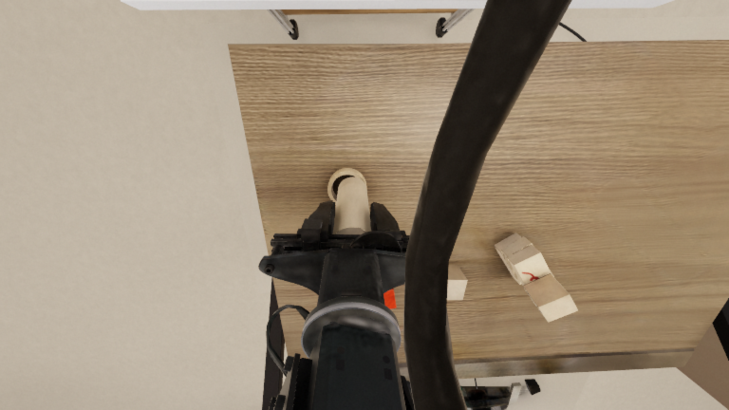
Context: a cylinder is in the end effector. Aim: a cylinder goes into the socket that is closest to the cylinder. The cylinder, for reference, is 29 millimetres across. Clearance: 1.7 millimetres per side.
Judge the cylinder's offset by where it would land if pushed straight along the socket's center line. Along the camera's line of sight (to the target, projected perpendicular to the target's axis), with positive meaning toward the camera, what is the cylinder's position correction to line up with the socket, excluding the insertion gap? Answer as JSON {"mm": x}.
{"mm": -2.1}
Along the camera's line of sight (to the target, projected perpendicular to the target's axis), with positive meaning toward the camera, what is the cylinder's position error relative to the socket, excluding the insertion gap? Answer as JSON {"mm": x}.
{"mm": 2.1}
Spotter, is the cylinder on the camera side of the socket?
Yes
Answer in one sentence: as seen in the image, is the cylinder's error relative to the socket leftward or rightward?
Its error is rightward.
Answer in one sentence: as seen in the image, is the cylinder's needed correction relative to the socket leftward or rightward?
Its needed correction is leftward.
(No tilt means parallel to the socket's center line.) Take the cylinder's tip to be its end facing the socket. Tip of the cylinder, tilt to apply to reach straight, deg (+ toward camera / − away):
-7°
